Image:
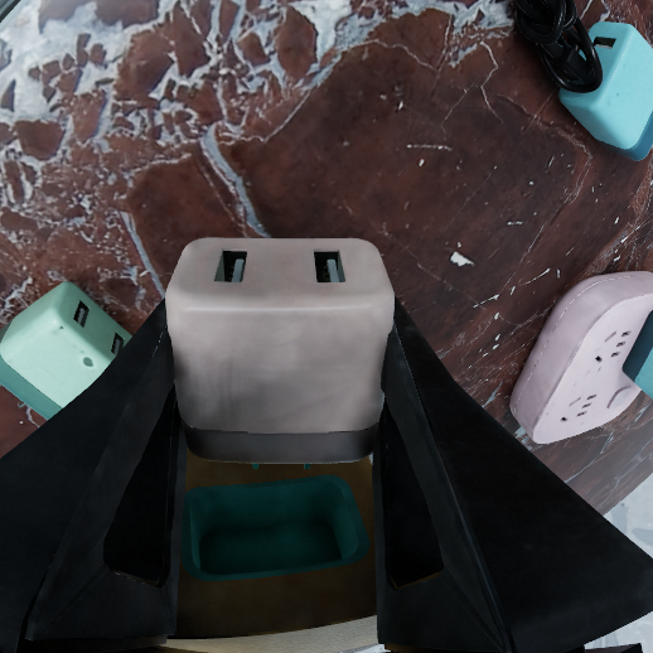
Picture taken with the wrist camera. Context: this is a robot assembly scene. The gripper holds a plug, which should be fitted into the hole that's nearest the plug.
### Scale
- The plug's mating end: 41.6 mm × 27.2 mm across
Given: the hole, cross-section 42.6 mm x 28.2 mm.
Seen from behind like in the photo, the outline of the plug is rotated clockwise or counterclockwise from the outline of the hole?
clockwise

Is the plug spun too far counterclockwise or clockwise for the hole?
Clockwise

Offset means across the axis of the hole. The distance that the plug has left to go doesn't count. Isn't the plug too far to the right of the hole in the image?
Yes

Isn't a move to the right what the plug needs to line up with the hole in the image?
No

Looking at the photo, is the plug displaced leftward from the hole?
No

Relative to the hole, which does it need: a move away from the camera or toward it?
toward

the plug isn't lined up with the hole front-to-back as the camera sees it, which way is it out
back, away from the camera
